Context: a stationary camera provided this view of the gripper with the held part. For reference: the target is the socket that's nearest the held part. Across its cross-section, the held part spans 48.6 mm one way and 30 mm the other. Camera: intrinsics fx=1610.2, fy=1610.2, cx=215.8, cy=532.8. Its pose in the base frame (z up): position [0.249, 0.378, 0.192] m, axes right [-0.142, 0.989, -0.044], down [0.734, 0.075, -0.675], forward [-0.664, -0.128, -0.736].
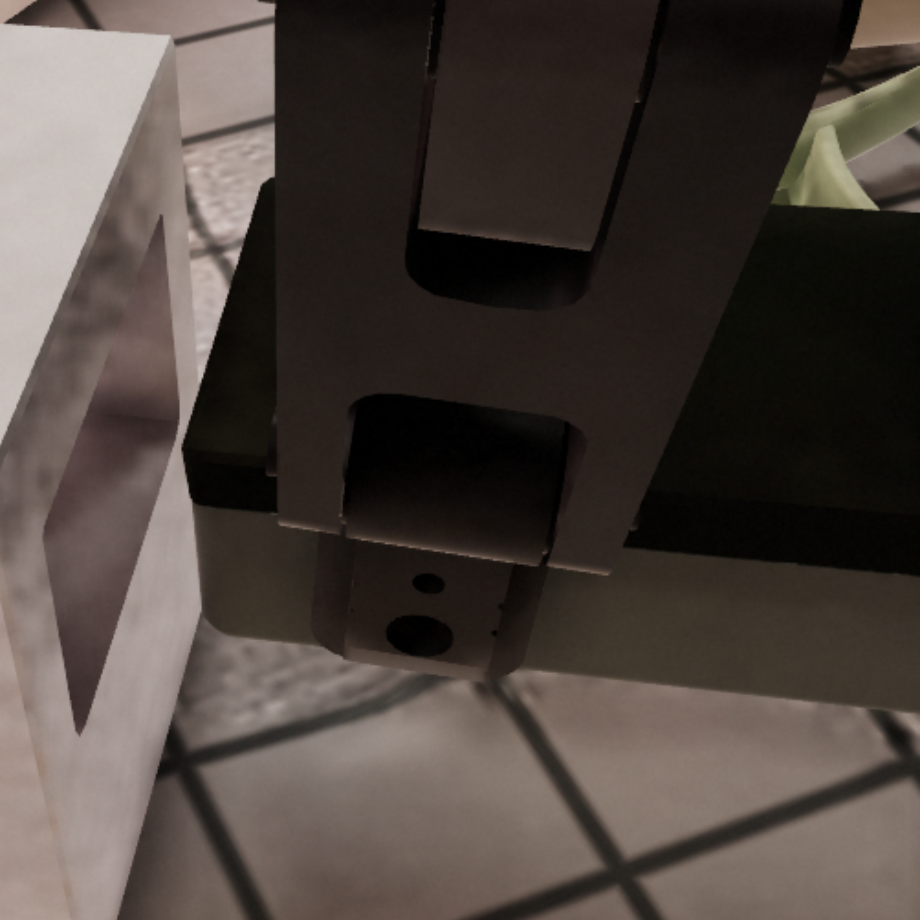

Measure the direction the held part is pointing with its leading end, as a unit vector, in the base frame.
[-0.06, -1.00, -0.03]

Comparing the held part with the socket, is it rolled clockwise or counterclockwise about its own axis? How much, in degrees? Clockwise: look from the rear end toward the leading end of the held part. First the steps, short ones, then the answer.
Across its leading end, its midline runs from (218, 300) to (237, 485)
Matched to the socket, that would run from (219, 298) to (237, 486)
So it's rolled about 1° counterclockwise
So: Counterclockwise, 1 deg

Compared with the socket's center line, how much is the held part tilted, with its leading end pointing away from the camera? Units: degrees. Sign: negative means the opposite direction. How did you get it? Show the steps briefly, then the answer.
If it were straight, the held part would be seen about 80° from end-on
It's seen about 79° from end-on
Its rear end leans 80 - 79 = 1° toward the camera, so its leading end points away from the camera
So: +1

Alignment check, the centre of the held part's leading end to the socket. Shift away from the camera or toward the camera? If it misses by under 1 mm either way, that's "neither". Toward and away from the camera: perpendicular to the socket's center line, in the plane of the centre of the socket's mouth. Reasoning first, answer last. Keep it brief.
Leading end at (228, 398), socket at (122, 470)
Gap along the axis ≈ 10.8 mm
Pushed straight in, it lands at (138, 388)
Its miss has a component of 7.2 px away from the camera
Scale that way ≈ 1.95 px/mm
Offset = 7.2 / 1.95 = 3.7 mm
So: Toward

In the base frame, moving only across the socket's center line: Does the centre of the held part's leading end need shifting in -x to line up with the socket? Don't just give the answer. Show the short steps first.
Move down in the image ≈ 9.7 mm, along [0.71, -0.04, -0.71]
Move away from the camera ≈ -3.7 mm, along [-0.71, 0.04, -0.71]
x: 9.7 × 0.71 + -3.7 × -0.71 = 9.5 mm
So: No

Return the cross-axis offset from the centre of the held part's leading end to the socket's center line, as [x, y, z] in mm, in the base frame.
[9.4, -0.6, -4.2]

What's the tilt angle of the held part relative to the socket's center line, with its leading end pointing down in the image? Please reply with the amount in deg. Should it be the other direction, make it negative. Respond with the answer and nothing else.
+1

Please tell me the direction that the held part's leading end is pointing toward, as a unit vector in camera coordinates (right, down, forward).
[-0.98, -0.10, 0.19]

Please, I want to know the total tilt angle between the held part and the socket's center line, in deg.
2 deg
